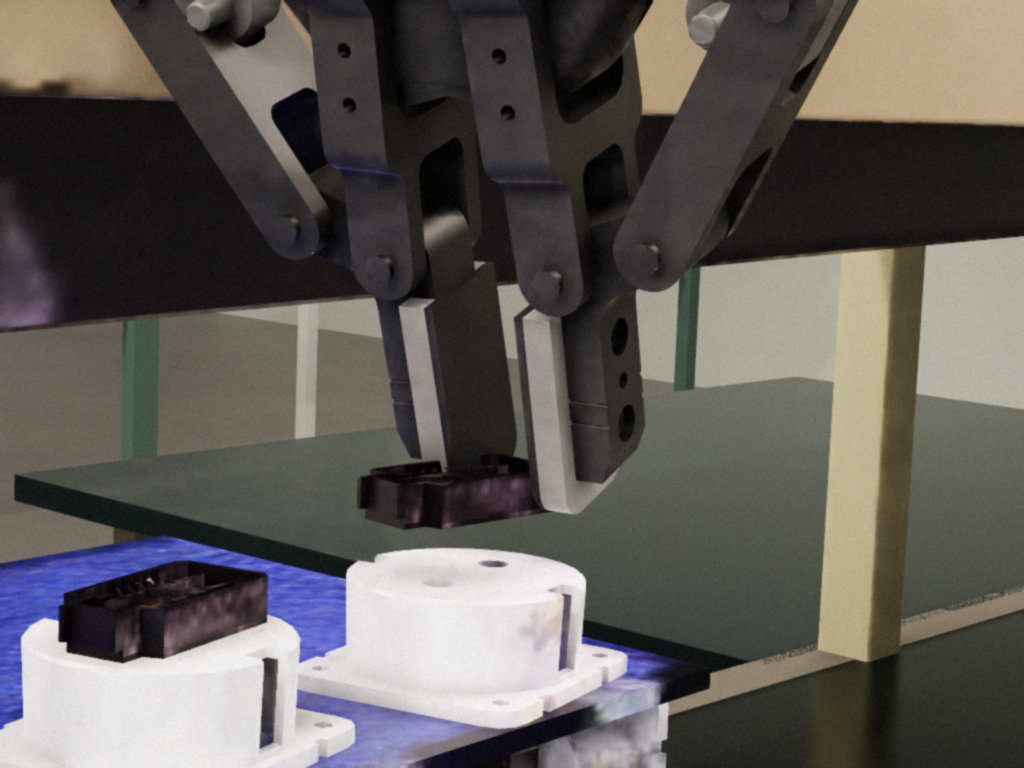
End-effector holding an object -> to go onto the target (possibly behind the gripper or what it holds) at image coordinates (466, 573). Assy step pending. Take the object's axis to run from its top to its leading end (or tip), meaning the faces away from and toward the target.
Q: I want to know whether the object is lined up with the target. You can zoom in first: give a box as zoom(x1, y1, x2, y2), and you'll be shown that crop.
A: zoom(180, 348, 600, 768)
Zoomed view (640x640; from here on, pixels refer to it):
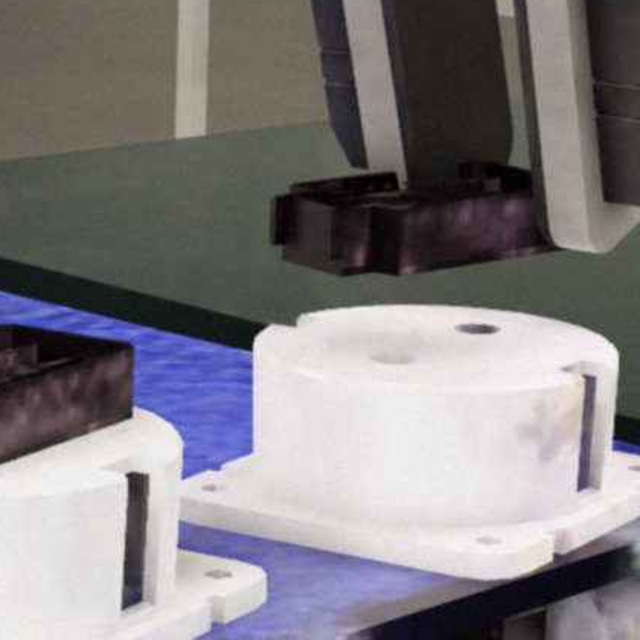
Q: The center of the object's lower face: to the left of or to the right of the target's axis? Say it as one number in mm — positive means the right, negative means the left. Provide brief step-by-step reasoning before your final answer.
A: Leading end at x=423, y=250, target at x=436, y=343
Gap along the axis ≈ 11.3 mm
Pushed straight on, it lands at x=419, y=348
Its miss has a component of 16.6 px to the left
Scale that way ≈ 8.84 px/mm
Offset = 16.6 / 8.84 = 1.9 mm
=> -1.9
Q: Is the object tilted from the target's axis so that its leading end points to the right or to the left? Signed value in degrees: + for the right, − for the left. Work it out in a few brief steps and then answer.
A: Leading end at x=423, y=250
10 mm back along its center line: x=426, y=162
If it were straight, that would be at x=426, y=162
The difference has a component of 0.1 px to the left
At about 8.95 px/mm, that's 0.1 / 8.95 = 0.0 mm
Its top leans asin(0.0 / 10) = 0° that way
=> 0
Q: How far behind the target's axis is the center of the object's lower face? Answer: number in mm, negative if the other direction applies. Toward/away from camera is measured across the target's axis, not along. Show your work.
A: Leading end at x=423, y=250, target at x=436, y=343
Gap along the axis ≈ 11.3 mm
Pushed straight on, it lands at x=419, y=348
Its miss has a component of 5.1 px toward the viewer
Scale that way ≈ 1.98 px/mm
Offset = 5.1 / 1.98 = 2.6 mm
=> -2.6
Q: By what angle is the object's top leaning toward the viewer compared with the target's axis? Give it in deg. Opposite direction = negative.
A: 1
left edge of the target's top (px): x=252, y=337
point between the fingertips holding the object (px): x=520, y=150
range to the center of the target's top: 37.8 cm
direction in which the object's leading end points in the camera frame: [-0.04, 0.99, 0.15]
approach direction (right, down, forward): [-0.04, 0.99, 0.14]
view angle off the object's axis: 78°
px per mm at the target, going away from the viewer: 2.0
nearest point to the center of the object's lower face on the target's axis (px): x=440, y=246
